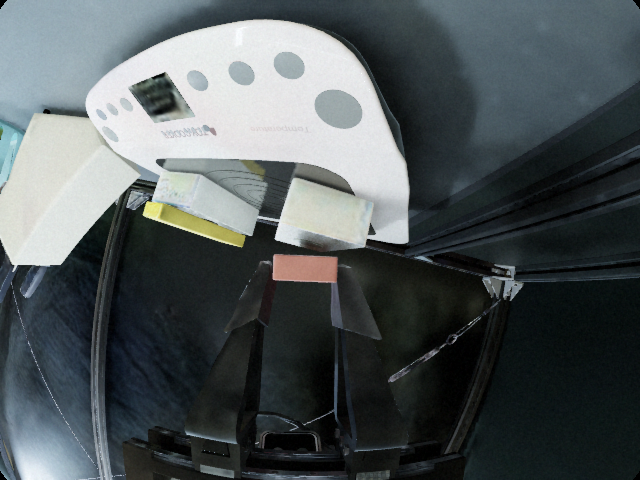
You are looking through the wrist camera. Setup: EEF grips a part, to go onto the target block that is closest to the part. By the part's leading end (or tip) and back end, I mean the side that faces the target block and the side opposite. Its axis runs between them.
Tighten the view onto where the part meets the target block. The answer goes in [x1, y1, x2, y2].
[220, 150, 400, 330]
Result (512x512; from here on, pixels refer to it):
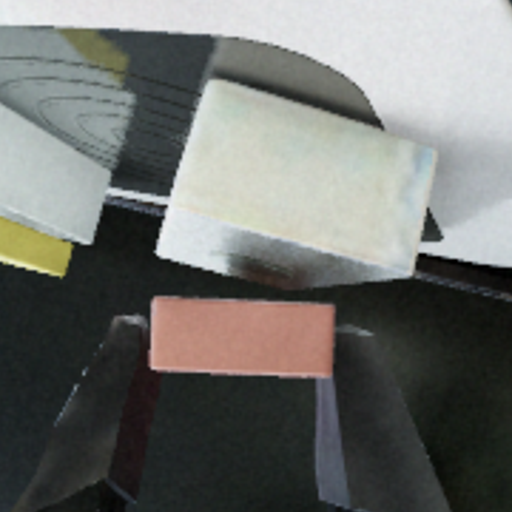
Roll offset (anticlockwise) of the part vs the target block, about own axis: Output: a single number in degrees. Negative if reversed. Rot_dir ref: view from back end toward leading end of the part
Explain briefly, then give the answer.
Across its leading end, its midline runs from [176, 295] to [312, 301]
Matched to the target block, that would run from [176, 295] to [310, 301]
So it's rolled about 9° anticlockwise
Answer: 9
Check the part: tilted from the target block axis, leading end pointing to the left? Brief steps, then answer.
Leading end at [244, 298]
10 mm back along its center line: [242, 353]
If it were straight, that would be at [231, 351]
The difference has a component of 11.1 px to the right
At about 5.48 px/mm, that's 11.1 / 5.48 = 2.0 mm
Its back end leans asin(2.0 / 10) = 12° that way, so its leading end points to the left
Answer: yes
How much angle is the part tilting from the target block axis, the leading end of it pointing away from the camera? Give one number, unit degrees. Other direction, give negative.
-3
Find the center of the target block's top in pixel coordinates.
[252, 267]
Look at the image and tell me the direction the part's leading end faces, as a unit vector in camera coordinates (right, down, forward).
[0.04, -1.00, 0.06]
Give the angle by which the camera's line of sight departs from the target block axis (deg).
84
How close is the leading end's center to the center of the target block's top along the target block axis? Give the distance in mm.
6.0 mm
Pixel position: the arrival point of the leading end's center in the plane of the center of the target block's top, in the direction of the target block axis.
[252, 266]
